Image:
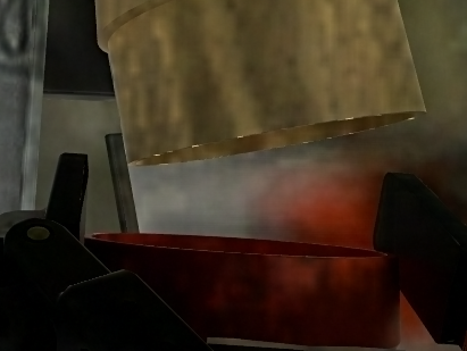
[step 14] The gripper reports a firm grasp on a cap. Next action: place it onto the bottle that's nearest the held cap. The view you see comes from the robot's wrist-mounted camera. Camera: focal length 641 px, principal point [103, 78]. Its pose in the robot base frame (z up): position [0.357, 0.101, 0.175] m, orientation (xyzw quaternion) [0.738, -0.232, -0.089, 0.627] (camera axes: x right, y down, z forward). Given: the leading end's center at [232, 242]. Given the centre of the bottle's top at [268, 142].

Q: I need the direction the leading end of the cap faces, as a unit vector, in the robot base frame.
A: [0.19, -0.09, -0.98]
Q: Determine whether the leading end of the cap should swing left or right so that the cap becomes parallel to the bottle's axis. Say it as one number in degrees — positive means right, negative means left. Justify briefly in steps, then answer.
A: Leading end at [232, 242]
20 mm back along its center line: [231, 328]
If it were straight, that would be at [249, 327]
The difference has a component of 17.7 px left
At about 4.21 px/mm, that's 17.7 / 4.21 = 4.2 mm
Its tail end leans asin(4.2 / 20) = 12° that way, so its leading end points right
=> -12
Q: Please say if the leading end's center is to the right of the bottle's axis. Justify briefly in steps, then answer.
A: Leading end at [232, 242], bottle at [268, 142]
Gap along the axis ≈ 22.1 mm
Pushed straight on, it lands at [215, 153]
Its miss has a component of 53.9 px left
Scale that way ≈ 4.16 px/mm
Offset = 53.9 / 4.16 = 13.0 mm
=> no
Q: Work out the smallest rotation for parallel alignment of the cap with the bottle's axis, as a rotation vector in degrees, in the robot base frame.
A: [5, 11, 0]
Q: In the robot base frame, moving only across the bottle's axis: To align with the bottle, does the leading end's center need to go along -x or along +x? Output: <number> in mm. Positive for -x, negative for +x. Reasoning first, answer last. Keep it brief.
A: Move right ≈ 13.0 mm, along [0.97, -0.25, 0.00]
Move to the far side ≈ -7.8 mm, along [-0.25, -0.97, 0.00]
x: 13.0 × 0.97 + -7.8 × -0.25 = 14.6 mm
=> -14.6
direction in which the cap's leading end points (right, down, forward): [0.05, -0.98, 0.19]
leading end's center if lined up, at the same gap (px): [288, 237]
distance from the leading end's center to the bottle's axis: 15.1 mm
